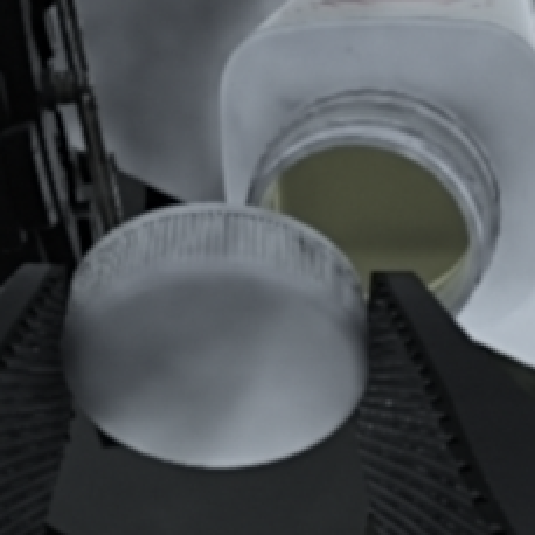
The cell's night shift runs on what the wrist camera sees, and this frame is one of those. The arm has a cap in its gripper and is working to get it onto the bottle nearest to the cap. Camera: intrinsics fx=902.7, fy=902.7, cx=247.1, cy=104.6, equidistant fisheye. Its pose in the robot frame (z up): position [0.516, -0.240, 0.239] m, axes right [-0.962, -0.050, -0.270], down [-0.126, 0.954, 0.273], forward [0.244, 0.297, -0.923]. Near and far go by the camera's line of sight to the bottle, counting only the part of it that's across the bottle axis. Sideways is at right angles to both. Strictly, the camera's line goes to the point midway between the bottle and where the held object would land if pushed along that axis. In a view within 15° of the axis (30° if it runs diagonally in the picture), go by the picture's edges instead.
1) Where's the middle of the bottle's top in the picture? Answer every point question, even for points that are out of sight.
(359, 252)
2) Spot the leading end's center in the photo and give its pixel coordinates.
(217, 318)
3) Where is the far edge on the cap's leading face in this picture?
(170, 404)
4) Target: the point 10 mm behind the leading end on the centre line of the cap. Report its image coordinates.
(215, 373)
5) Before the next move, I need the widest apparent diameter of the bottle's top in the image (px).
244 px
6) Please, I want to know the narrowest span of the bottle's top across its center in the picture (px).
218 px
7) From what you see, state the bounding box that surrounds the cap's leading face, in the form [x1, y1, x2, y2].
[71, 201, 365, 411]
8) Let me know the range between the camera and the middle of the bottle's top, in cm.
13.1 cm
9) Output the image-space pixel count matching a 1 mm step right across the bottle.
6.9
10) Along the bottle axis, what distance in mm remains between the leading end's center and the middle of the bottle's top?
16.3 mm
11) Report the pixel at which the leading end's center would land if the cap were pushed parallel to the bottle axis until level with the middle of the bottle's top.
(250, 266)
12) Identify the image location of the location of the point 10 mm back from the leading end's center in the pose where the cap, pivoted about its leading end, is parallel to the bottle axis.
(193, 356)
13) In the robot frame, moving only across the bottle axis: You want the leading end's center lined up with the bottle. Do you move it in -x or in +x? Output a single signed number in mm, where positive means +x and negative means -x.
-16.1
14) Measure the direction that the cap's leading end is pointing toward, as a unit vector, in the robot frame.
[0.27, -0.24, -0.93]
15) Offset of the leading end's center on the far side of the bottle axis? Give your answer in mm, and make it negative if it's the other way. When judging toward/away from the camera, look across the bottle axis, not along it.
10.2
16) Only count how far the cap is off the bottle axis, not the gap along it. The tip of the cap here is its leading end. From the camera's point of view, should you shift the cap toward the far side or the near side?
The near side
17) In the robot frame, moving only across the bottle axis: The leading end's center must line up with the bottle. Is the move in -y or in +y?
-y
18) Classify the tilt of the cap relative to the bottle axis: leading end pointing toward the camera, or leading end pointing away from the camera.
toward
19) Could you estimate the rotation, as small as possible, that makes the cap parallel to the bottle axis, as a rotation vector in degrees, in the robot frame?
[14, 16, 0]
